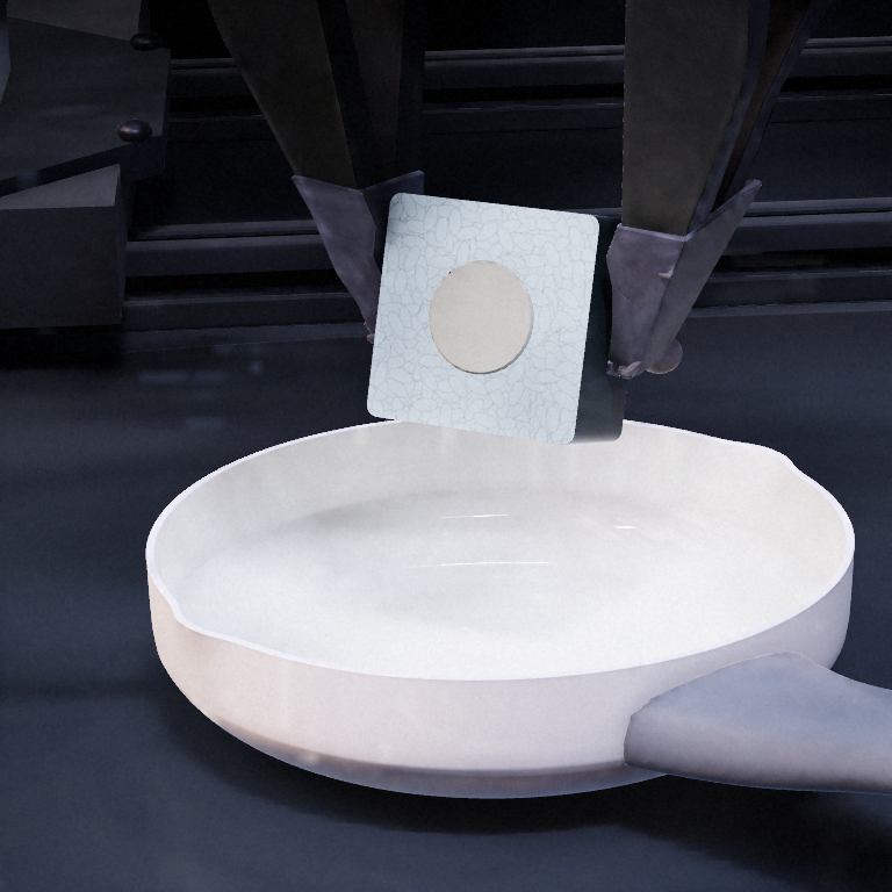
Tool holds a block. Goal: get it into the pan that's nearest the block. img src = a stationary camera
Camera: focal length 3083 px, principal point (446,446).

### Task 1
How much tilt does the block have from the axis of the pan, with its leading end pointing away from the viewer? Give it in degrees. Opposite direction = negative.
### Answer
-16
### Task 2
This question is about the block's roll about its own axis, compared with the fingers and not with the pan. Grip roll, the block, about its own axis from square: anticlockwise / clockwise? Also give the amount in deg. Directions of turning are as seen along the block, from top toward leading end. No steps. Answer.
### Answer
1 degree clockwise
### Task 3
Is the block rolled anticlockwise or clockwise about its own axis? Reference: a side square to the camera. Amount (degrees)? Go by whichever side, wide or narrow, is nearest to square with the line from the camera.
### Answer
23 degrees clockwise
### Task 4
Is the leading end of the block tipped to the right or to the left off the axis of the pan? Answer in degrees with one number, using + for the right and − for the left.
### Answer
-7
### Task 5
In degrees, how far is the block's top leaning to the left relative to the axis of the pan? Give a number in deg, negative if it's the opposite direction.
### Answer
-7
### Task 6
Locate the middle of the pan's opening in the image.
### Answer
(494,532)
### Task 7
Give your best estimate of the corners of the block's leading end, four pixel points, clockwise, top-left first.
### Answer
(365,415), (419,413), (620,443), (572,446)
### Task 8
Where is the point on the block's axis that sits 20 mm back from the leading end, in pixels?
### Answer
(507,308)
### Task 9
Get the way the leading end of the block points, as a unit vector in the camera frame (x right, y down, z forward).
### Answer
[-0.12, 0.99, 0.08]
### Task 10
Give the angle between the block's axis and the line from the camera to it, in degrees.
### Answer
86
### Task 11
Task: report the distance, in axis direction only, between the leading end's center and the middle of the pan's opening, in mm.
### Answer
18.4
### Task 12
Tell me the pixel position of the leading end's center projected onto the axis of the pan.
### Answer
(493,429)
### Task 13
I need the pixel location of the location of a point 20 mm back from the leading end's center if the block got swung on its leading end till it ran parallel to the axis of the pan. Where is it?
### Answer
(492,313)
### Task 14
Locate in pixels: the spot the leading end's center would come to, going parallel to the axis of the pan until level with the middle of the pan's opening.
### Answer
(494,533)
